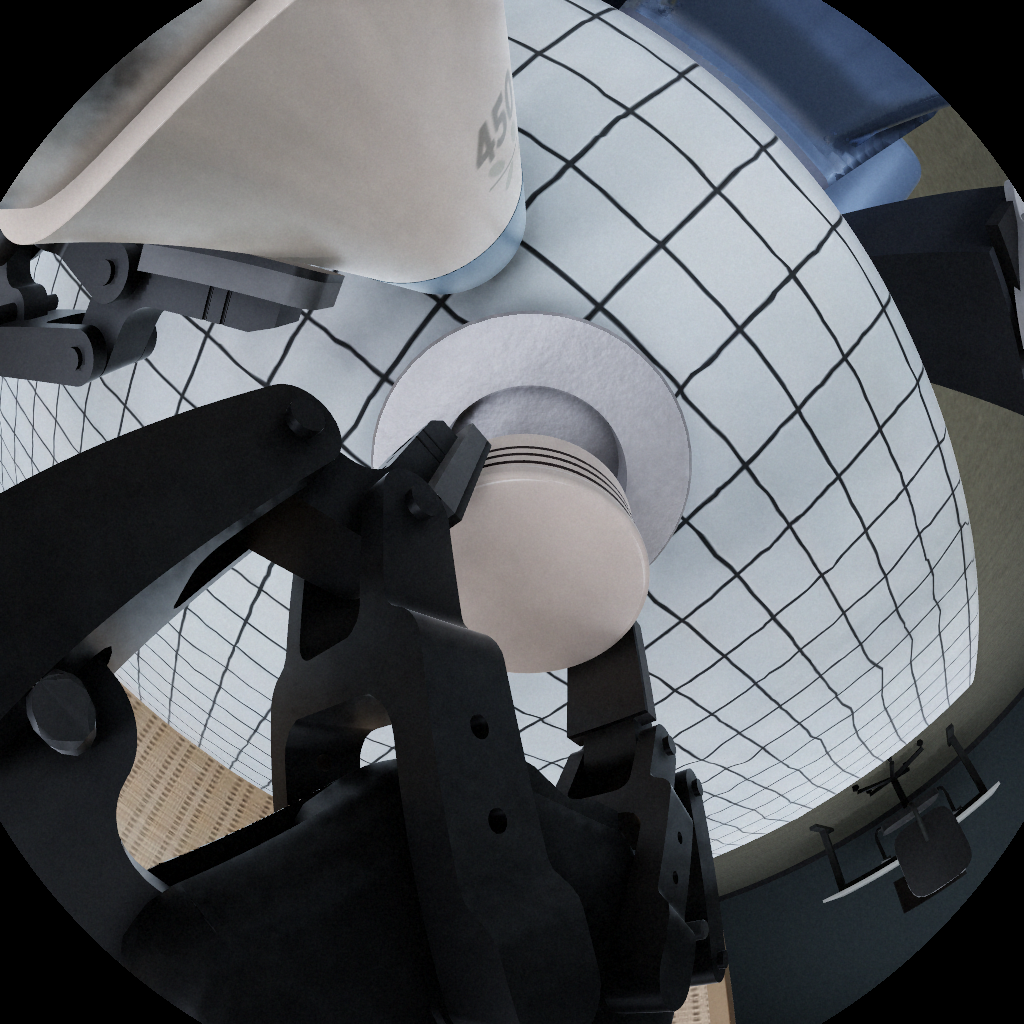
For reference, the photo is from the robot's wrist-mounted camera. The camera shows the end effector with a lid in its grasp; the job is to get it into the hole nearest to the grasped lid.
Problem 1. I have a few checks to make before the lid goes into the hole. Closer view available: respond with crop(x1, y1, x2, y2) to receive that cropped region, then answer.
crop(340, 310, 740, 710)
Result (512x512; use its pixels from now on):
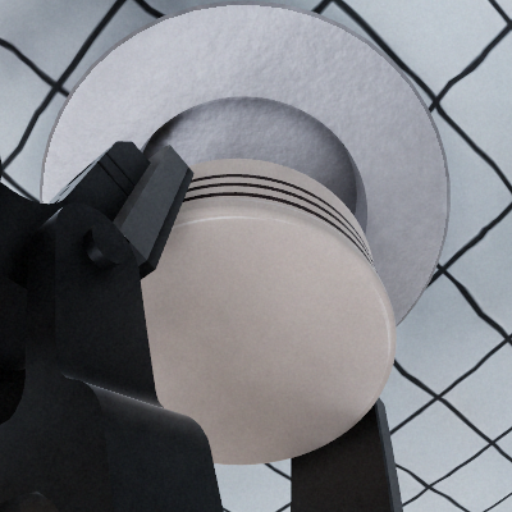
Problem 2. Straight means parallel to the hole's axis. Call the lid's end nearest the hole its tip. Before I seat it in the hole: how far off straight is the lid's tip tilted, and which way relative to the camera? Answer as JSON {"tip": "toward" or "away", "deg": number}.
{"tip": "toward", "deg": 4}
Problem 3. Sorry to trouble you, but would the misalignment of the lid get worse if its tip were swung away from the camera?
No
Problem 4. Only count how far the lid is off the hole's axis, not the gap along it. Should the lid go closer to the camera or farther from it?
Closer
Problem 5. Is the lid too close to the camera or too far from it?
Too far
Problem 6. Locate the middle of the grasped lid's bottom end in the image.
(238, 289)
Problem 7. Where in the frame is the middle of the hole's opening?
(243, 221)
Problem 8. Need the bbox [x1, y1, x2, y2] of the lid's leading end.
[105, 158, 372, 389]
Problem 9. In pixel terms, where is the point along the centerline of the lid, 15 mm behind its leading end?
(235, 327)
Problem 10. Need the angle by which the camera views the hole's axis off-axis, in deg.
21
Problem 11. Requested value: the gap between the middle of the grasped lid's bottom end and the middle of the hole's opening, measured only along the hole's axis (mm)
25.2
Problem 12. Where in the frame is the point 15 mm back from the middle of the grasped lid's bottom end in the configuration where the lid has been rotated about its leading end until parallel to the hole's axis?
(236, 323)
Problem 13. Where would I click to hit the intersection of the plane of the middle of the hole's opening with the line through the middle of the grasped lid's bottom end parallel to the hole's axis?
(240, 245)
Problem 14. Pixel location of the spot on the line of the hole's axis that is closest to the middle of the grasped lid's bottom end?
(242, 261)
